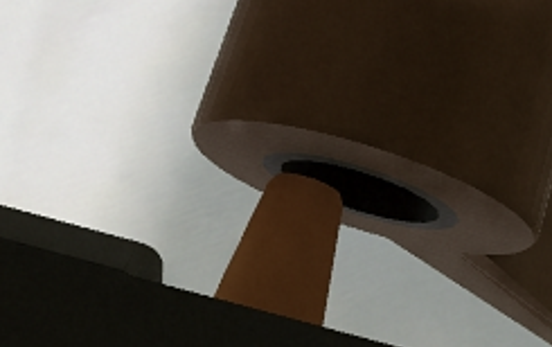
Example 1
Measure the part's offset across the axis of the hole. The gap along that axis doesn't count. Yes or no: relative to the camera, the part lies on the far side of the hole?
No

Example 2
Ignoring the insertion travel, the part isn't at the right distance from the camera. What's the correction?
Move it farther from the camera.

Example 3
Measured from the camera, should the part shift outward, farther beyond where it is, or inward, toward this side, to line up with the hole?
Outward

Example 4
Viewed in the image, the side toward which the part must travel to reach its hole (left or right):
Right

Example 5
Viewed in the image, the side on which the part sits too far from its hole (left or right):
Left

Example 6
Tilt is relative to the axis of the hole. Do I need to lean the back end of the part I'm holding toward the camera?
No.
